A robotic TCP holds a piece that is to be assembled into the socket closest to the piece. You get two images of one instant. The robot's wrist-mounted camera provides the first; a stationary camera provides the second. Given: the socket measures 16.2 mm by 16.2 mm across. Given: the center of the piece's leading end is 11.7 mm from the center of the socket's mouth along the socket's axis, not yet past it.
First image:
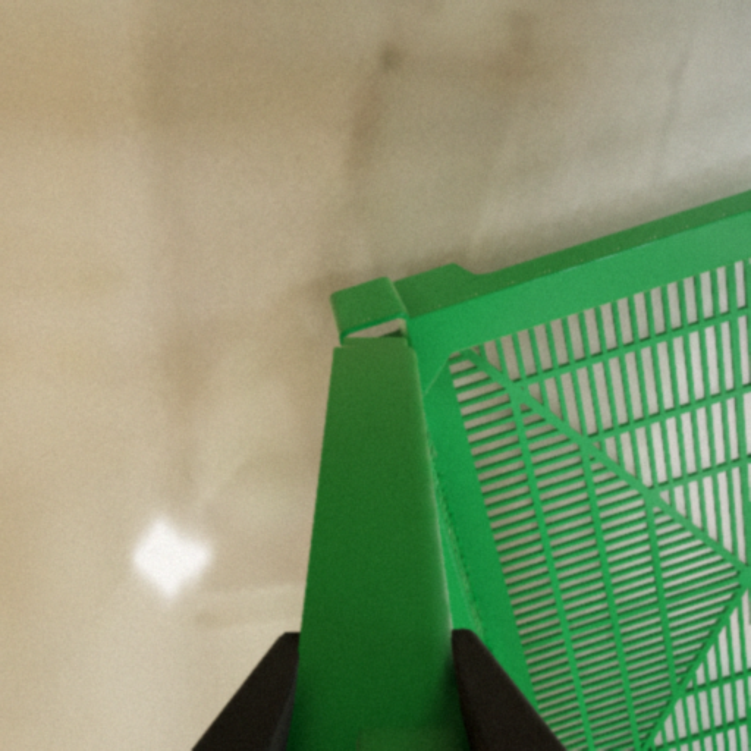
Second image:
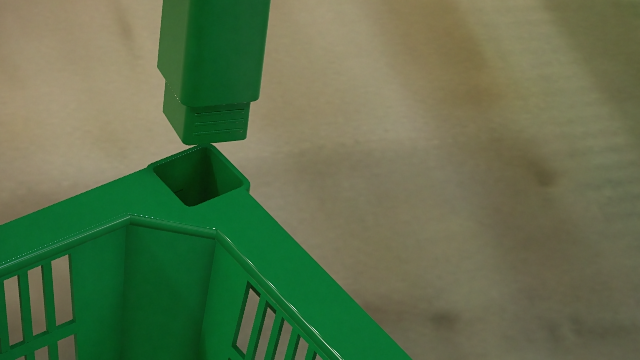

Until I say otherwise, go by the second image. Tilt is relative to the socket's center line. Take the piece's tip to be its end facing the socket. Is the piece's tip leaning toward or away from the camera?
It's leaning toward the camera.

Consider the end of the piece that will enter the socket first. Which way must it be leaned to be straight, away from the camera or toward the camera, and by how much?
Away from the camera, 10°

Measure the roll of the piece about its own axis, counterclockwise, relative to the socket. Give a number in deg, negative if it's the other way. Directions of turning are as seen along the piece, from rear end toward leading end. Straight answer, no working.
-15

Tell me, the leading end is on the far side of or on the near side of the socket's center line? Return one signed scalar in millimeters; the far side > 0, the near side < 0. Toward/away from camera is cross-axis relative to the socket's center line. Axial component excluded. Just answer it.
4.1

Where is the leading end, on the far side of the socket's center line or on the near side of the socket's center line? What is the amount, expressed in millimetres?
Far side, 4.1 mm

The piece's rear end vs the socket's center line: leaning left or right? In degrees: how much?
Right, 2°

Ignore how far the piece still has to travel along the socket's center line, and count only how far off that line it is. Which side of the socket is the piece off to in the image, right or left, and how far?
Right, 0.8 mm

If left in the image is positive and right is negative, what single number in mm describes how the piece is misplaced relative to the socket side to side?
-0.8 mm
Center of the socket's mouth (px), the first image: (382, 353)
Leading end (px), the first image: (375, 366)
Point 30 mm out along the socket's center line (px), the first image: (403, 410)
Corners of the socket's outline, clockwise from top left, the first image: (343, 336), (404, 316), (419, 369), (360, 388)
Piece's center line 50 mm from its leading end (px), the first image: (376, 463)
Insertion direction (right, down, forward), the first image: [-0.16, -0.46, 0.88]
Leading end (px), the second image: (205, 126)
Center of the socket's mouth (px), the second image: (198, 175)
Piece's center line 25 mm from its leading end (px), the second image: (215, 30)
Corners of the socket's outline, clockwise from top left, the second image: (149, 167), (207, 144), (246, 184), (188, 208)
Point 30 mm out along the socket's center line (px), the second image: (205, 75)
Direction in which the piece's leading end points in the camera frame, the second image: [-0.12, 0.85, 0.52]
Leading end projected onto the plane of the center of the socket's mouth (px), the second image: (202, 164)
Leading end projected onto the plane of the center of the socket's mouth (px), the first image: (368, 346)

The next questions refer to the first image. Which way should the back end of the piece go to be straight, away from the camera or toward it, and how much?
Away from the camera, 8 degrees.
